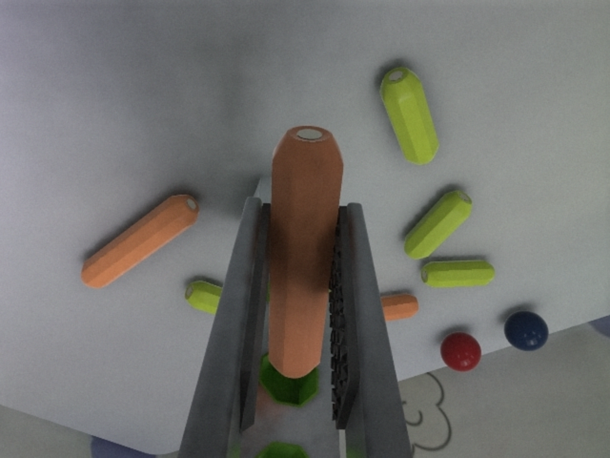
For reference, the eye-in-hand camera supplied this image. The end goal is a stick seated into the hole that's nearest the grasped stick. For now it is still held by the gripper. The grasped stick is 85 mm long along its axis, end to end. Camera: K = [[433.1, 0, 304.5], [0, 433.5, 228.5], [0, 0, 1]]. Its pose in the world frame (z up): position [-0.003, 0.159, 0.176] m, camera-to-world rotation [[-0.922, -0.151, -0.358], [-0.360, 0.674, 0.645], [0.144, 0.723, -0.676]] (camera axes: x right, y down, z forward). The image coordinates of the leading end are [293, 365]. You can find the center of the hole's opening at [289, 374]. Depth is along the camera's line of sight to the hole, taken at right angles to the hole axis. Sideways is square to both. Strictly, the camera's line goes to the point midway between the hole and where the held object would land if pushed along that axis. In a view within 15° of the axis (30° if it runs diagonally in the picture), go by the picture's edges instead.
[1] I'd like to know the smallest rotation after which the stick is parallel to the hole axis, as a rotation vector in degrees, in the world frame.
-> [-12, 0, -16]
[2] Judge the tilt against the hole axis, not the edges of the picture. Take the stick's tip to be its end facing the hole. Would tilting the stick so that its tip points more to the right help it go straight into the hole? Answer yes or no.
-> no
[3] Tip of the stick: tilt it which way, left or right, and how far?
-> 20° to the left
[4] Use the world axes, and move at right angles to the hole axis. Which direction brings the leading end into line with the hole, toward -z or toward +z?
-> +z
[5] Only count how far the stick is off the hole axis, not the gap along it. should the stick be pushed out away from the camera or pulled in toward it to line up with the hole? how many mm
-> pulled in toward the camera, 1.3 mm
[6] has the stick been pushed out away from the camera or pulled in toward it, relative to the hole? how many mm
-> pushed out away from the camera, 1.3 mm
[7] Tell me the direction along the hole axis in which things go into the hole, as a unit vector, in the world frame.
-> [0.00, 1.00, 0.00]
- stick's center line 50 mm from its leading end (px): [301, 250]
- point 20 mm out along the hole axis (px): [310, 346]
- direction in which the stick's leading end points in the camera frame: [-0.06, 0.82, 0.57]
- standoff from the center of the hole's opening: 4.1 mm
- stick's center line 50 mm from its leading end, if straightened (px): [356, 278]
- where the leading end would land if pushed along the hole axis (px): [289, 370]
